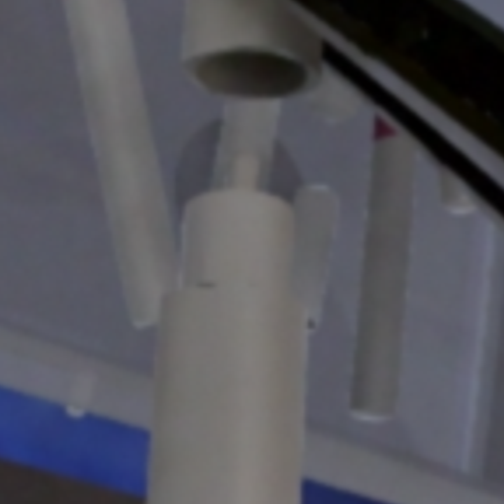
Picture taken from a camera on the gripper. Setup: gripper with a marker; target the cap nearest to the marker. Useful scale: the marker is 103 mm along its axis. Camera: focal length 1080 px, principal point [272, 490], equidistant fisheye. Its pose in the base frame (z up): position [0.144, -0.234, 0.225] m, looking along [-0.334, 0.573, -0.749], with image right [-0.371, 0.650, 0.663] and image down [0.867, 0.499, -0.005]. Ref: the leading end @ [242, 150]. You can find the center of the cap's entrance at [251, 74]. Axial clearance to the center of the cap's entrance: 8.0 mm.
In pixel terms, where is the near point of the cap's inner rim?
[252, 50]

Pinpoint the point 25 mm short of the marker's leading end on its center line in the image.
[228, 405]

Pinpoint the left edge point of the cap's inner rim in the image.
[194, 72]

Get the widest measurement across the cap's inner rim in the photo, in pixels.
113 px

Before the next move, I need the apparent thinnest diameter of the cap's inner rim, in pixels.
45 px

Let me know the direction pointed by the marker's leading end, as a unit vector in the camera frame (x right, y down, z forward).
[0.04, -0.99, 0.12]

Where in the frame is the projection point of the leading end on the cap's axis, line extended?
[247, 149]

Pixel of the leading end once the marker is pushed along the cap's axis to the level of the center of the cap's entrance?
[246, 75]

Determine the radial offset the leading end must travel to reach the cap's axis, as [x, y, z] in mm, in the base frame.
[-0.1, 0.1, 0.5]

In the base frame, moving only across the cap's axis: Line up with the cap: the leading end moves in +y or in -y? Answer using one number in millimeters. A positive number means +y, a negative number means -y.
0.1

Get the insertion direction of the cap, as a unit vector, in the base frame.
[-0.89, -0.45, 0.00]

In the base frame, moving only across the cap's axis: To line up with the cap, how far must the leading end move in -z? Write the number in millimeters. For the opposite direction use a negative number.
-0.5

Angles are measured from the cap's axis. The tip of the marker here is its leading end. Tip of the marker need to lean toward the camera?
Yes

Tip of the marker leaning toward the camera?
No

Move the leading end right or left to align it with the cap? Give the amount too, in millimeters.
Right, 0.4 mm

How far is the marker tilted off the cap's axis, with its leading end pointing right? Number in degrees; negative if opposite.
0
